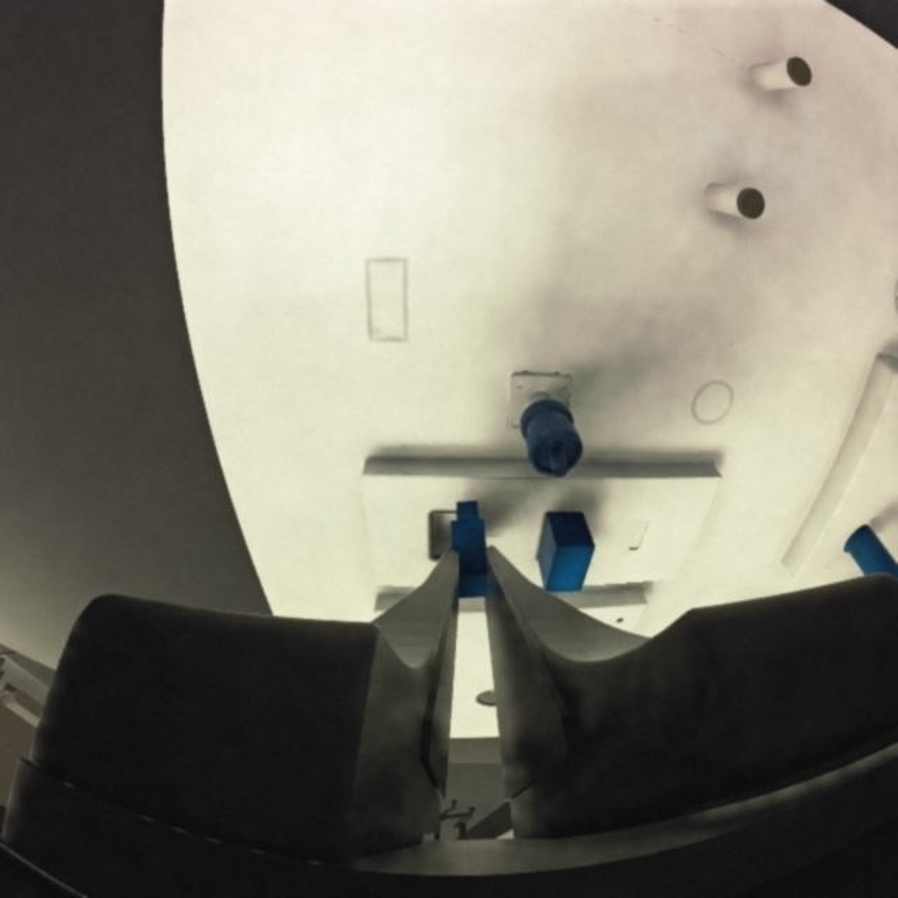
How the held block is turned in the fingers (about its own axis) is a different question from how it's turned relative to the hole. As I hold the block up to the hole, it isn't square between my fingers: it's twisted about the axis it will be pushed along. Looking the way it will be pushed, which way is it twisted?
Counterclockwise

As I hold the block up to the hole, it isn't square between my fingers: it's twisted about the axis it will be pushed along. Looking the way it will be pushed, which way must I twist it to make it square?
Clockwise

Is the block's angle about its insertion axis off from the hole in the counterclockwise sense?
Yes.

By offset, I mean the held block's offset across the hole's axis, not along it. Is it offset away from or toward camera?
Toward

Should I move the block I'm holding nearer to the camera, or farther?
I should move it farther.

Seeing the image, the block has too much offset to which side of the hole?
The right

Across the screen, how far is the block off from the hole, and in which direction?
7 mm to the right
